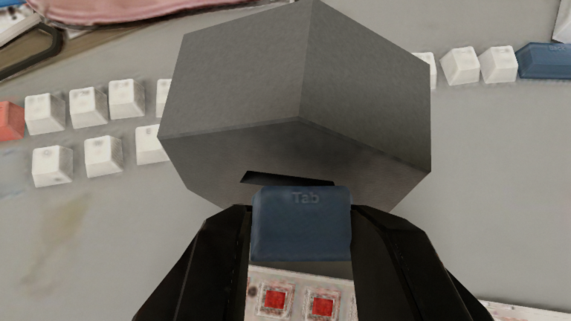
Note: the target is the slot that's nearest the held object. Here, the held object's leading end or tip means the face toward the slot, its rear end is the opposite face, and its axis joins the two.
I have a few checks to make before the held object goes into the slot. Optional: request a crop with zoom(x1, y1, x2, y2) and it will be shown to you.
zoom(160, 30, 430, 300)
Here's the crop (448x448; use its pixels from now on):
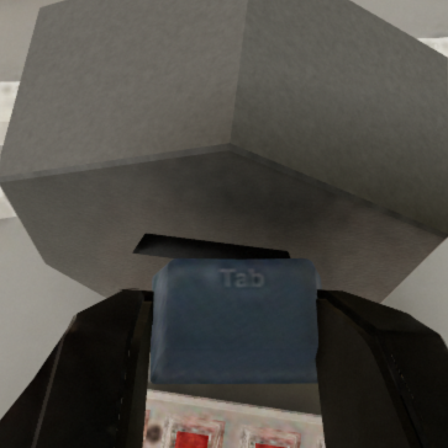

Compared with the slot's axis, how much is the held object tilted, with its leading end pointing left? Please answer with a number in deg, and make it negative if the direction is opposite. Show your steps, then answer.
Leading end at (238, 263)
10 mm back along its center line: (240, 324)
If it were straight, that would be at (232, 324)
The difference has a component of 8.8 px right
At about 6.51 px/mm, that's 8.8 / 6.51 = 1.4 mm
Its rear end leans asin(1.4 / 10) = 8° that way, so its leading end points left
=> 8

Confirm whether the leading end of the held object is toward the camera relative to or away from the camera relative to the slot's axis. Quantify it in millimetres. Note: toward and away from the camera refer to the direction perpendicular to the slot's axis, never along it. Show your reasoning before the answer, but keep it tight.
Leading end at (238, 263), slot at (215, 253)
Gap along the axis ≈ 4.4 mm
Pushed straight in, it lands at (241, 238)
Its miss has a component of 18.2 px toward the camera
Scale that way ≈ 2.04 px/mm
Offset = 18.2 / 2.04 = 8.9 mm
=> toward, 8.9 mm

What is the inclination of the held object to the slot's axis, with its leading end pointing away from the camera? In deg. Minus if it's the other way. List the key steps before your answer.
If it were straight, the held object would be seen about 71° from end-on
It's seen about 68° from end-on
Its rear end leans 71 - 68 = 3° toward the camera, so its leading end points away from the camera
=> 3
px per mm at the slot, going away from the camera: 1.9
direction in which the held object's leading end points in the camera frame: [-0.01, -0.90, 0.43]
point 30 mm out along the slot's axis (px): (192, 431)
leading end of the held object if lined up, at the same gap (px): (212, 277)
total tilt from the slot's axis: 8°
